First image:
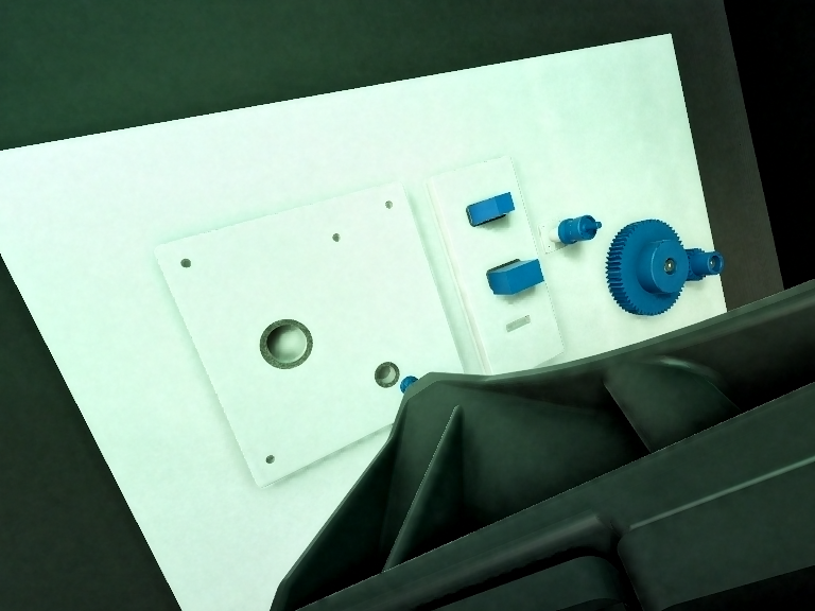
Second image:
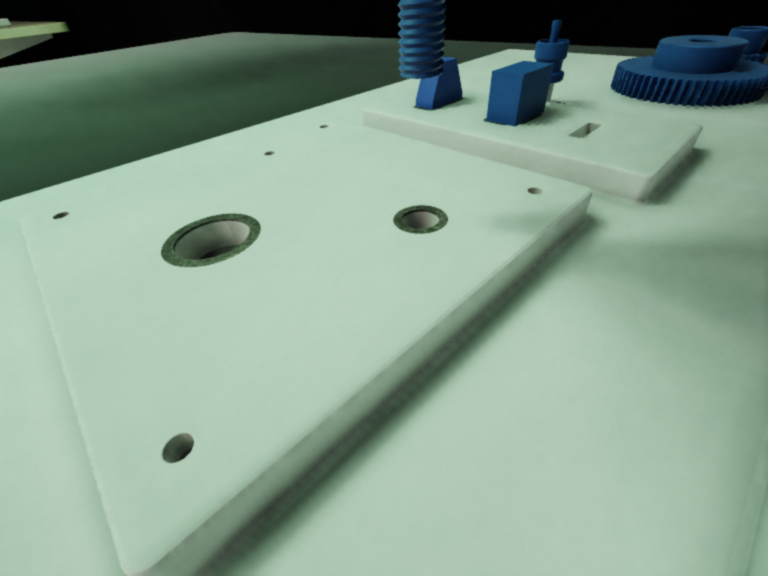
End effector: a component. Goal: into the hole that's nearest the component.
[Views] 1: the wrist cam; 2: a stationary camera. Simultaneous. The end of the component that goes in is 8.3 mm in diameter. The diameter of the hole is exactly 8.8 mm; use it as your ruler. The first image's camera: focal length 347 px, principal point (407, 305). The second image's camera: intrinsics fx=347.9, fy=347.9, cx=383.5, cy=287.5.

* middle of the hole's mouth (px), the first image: (387, 374)
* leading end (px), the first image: (409, 385)
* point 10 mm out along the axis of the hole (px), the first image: (393, 379)
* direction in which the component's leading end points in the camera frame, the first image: [-0.32, -0.05, 0.95]
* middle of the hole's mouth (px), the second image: (420, 218)
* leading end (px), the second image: (420, 73)
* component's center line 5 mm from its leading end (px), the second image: (421, 40)
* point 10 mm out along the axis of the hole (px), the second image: (420, 178)
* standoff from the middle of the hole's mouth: 29 mm
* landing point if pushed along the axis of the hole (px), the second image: (420, 213)
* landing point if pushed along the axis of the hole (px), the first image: (389, 370)
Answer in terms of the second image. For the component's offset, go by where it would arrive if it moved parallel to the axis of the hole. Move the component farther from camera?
No
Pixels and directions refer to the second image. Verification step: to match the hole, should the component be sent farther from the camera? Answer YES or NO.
NO
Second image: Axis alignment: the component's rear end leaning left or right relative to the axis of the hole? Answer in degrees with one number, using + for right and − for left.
0.2
